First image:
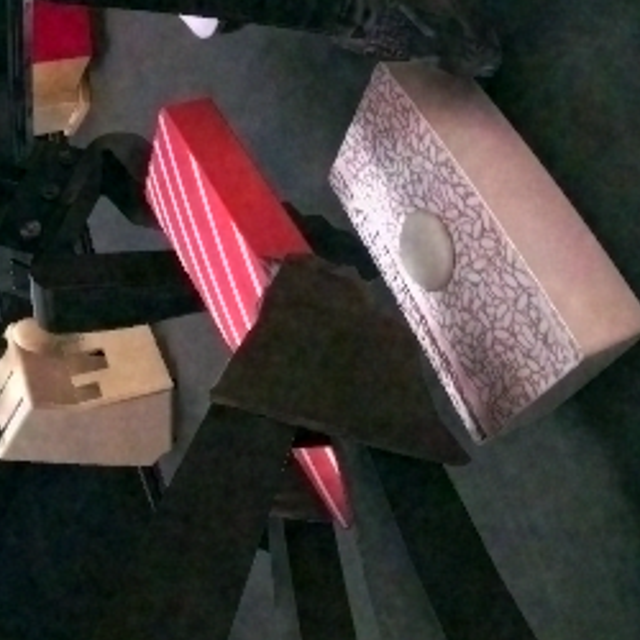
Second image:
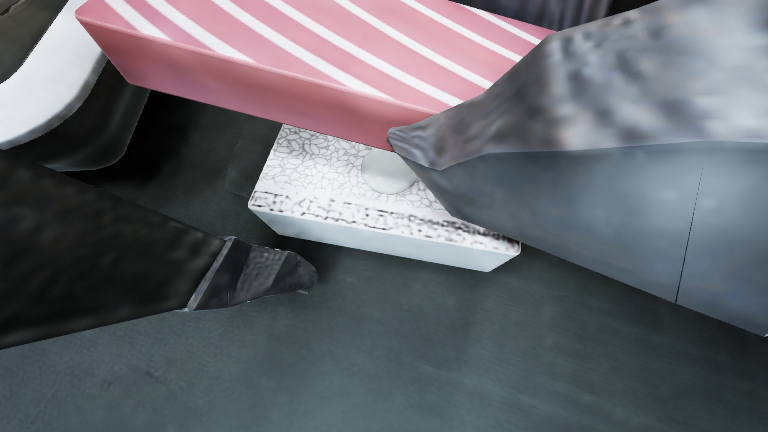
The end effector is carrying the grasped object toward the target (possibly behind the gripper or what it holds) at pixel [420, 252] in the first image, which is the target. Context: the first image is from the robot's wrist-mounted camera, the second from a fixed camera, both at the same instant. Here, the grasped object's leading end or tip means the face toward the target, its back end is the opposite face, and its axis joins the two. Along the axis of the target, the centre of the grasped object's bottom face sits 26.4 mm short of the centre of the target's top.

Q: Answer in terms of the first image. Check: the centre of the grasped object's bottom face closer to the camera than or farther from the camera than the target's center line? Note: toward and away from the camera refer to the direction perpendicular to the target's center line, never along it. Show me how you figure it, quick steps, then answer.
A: The first image: leading end at (292, 292), target at (420, 252)
The second image: leading end at (390, 92), target at (390, 165)
Let g be the gap along the axis, d the offset away from the first image's camera, and s the offset downward in the first image
s ≈ 1.8 mm
In the first image it looks 22.8 mm out along the axis: 0.81 g + 0.59 d - 0.01 s = 22.8
In the second image it looks 12.4 mm out along the axis: 0.56 g - 0.65 d - 0.51 s = 12.4
Solving: g = 26.5 mm, d = 2.3 mm
Answer: Farther

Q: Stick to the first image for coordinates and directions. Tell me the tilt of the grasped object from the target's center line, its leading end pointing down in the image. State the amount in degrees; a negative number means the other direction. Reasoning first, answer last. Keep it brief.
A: Leading end at (292, 292)
10 mm back along its center line: (242, 311)
If it were straight, that would be at (238, 305)
The difference has a component of 6.5 px down in the image
At about 6.09 px/mm, that's 6.5 / 6.09 = 1.1 mm
Its back end leans asin(1.1 / 10) = 6° that way, so its leading end points up in the image
Answer: -6

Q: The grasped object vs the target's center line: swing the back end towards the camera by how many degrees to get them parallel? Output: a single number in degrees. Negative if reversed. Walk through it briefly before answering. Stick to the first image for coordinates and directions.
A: Leading end at (292, 292)
10 mm back along its center line: (242, 311)
If it were straight, that would be at (238, 305)
The difference has a component of 1.9 px closer to the camera
At about 2.0 px/mm, that's 1.9 / 2.0 = 1.0 mm
Its back end leans asin(1.0 / 10) = 6° that way, so its leading end points farther from the camera
Answer: -6

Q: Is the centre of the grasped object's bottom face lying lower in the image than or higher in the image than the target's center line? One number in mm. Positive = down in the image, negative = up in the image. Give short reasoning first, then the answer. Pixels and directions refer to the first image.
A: Leading end at (292, 292), target at (420, 252)
Gap along the axis ≈ 26.4 mm
Pushed straight on, it lands at (415, 263)
Its miss has a component of 9.5 px down in the image
Scale that way ≈ 5.28 px/mm
Offset = 9.5 / 5.28 = 1.8 mm
Answer: +1.8

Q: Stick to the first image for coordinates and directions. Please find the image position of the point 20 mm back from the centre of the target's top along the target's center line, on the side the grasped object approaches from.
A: (328, 273)

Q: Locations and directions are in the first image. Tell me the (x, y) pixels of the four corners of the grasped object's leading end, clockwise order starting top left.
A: (207, 92), (454, 456), (384, 503), (185, 182)

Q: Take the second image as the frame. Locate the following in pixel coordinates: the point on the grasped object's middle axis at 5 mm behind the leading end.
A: (395, 66)

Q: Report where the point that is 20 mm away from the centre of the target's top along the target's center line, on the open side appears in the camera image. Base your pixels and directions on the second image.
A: (390, 107)

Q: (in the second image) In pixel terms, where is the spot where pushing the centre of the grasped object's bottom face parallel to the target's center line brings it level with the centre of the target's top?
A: (389, 175)

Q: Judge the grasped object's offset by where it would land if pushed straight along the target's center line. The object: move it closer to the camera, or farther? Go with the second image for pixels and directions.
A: Farther

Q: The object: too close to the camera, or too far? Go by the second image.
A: Too close
